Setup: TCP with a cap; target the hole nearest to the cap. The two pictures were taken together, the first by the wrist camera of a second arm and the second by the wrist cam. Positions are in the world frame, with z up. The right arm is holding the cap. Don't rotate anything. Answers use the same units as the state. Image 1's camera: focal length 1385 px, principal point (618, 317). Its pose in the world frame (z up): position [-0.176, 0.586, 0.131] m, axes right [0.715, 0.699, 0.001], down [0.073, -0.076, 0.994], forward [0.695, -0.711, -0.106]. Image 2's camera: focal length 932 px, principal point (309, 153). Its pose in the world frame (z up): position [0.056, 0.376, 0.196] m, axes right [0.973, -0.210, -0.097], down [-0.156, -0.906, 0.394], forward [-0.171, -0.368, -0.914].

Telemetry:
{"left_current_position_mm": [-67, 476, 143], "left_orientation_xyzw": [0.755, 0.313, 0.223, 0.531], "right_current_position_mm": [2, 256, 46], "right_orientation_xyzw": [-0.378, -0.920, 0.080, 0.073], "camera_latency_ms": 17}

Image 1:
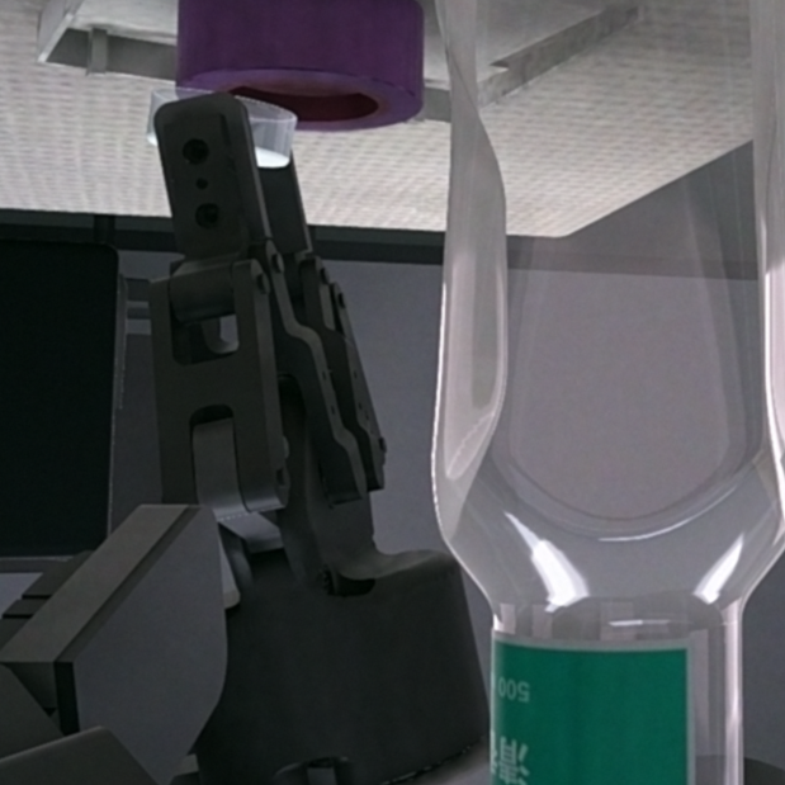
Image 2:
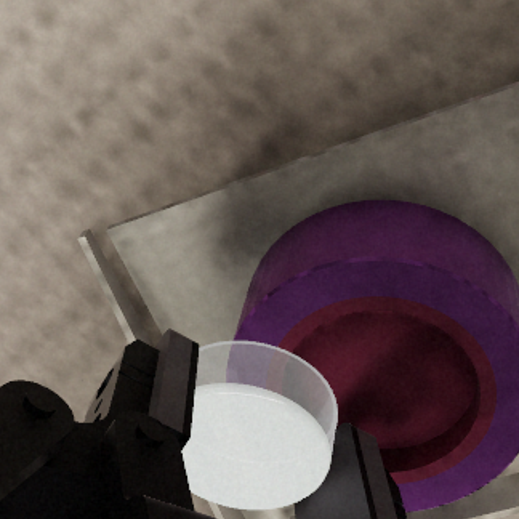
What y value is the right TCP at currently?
256 mm

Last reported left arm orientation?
[0.755, 0.313, 0.223, 0.531]
